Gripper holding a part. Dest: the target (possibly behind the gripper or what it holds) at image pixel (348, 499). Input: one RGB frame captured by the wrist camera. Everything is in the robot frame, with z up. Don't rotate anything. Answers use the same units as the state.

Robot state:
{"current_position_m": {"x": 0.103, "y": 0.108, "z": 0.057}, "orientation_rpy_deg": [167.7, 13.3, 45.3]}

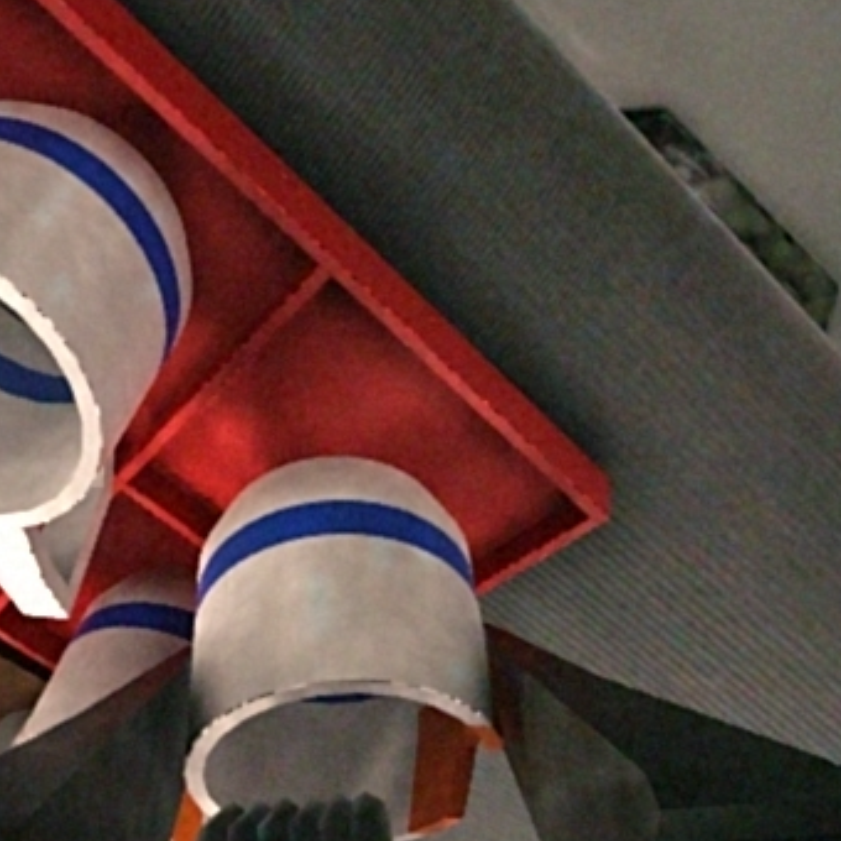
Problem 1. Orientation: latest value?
[167.7, 13.3, 45.3]
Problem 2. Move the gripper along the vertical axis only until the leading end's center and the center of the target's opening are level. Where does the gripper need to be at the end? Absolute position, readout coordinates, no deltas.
{"x": 0.103, "y": 0.108, "z": 0.043}
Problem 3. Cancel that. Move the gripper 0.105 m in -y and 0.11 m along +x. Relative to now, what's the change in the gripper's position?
{"x": 0.110, "y": -0.105, "z": 0.000}
